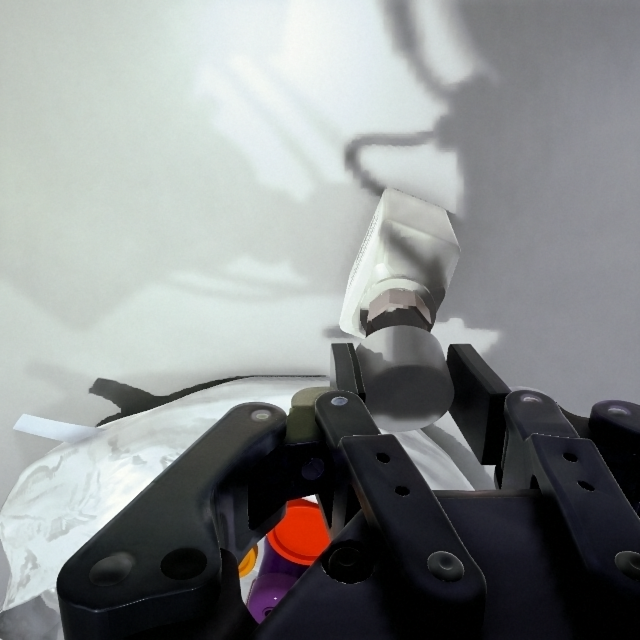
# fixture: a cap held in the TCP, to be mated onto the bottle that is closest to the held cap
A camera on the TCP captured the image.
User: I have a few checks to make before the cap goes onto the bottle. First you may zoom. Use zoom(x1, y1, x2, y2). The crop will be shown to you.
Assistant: zoom(280, 260, 460, 440)
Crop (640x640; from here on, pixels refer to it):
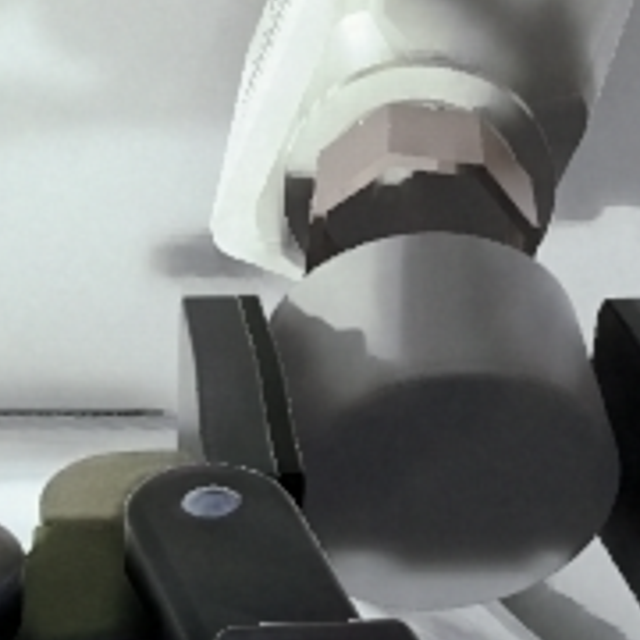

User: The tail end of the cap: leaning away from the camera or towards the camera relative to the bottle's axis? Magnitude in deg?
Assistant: Away, 13°

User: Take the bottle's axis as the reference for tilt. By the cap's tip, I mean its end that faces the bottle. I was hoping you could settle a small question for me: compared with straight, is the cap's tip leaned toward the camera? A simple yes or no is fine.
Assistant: Yes

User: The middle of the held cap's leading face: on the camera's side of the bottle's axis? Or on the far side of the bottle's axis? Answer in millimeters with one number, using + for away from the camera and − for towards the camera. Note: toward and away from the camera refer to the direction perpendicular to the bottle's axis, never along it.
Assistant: -0.3

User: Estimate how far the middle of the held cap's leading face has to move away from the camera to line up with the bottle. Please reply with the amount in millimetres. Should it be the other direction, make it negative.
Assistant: +0.3

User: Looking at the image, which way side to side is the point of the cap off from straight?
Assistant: Left

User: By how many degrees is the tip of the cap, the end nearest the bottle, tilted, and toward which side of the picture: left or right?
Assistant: 8° to the left

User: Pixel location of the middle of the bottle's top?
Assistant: (419, 262)

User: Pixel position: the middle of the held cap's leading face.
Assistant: (416, 359)

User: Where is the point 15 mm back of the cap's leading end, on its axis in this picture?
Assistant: (443, 476)

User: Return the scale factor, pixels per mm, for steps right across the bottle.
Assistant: 9.8

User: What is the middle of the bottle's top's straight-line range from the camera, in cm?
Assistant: 19.0 cm

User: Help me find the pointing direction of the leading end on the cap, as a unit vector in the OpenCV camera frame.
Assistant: [-0.03, -0.61, 0.79]

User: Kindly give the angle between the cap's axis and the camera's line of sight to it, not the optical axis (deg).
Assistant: 43°

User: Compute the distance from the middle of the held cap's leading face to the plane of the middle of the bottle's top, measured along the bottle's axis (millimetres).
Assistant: 20.6 mm

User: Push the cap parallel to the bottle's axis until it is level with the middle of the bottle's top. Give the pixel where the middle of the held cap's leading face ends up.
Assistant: (415, 260)

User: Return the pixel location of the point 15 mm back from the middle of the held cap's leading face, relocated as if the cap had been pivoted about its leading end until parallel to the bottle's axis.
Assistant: (418, 447)
